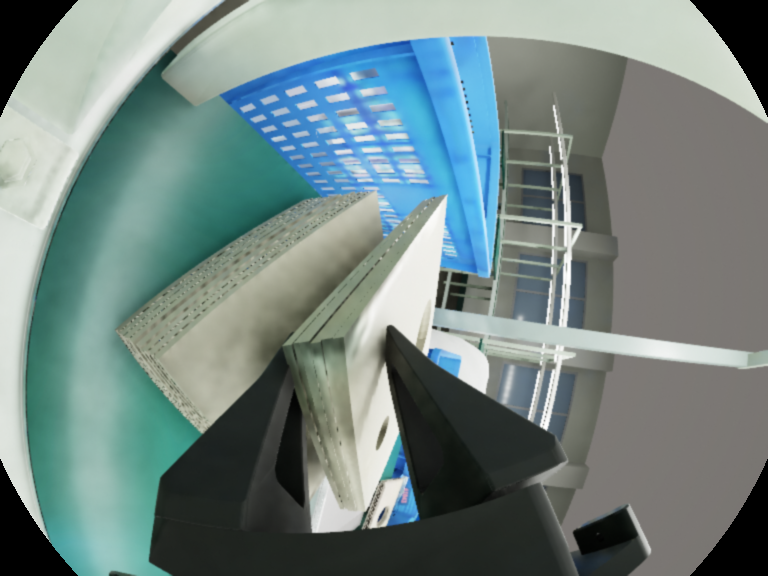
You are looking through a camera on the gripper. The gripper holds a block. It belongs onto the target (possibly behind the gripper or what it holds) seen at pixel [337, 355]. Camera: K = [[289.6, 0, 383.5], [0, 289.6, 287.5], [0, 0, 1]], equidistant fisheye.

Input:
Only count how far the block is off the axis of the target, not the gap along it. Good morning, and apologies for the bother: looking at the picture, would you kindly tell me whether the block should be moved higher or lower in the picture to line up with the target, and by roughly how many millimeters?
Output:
Lower, by 9.2 mm

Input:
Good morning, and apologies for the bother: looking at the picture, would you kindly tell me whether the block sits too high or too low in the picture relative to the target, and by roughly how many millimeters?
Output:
Too high, by 9.2 mm

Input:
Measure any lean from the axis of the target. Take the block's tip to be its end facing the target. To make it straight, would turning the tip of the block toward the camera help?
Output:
No

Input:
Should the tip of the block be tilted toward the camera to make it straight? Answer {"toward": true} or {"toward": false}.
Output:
{"toward": false}

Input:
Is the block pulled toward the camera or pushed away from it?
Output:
pushed

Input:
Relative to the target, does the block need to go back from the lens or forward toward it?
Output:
Forward toward the lens, 14.7 mm.

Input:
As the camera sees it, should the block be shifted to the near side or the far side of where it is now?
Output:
the near side
